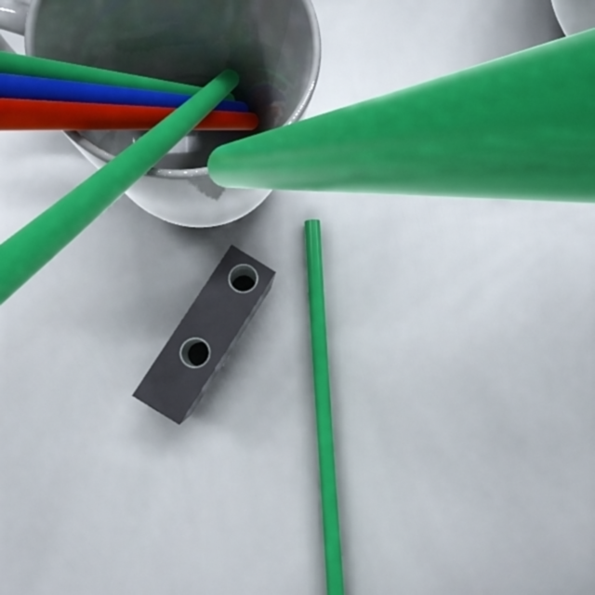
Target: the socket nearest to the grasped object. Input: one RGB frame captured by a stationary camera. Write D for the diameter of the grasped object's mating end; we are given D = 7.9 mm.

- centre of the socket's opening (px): (243, 278)
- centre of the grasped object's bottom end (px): (228, 166)
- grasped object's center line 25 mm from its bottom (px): (270, 160)
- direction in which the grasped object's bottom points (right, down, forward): [-0.36, -0.21, 0.91]
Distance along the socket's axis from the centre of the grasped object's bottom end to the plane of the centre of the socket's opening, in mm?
Hard to tell when looking along the axis: probably 99 to 121 mm. A side view would help.
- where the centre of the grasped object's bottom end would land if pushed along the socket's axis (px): (238, 276)
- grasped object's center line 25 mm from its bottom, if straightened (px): (221, 93)
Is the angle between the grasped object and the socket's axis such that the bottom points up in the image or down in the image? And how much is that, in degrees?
19° up
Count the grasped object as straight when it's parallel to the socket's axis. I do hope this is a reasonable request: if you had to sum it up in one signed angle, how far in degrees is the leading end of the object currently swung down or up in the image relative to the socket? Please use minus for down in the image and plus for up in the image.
+19°
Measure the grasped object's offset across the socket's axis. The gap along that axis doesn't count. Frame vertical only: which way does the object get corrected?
Toward the bottom
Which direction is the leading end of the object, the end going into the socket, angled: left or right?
left
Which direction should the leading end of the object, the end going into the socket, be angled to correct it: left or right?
right
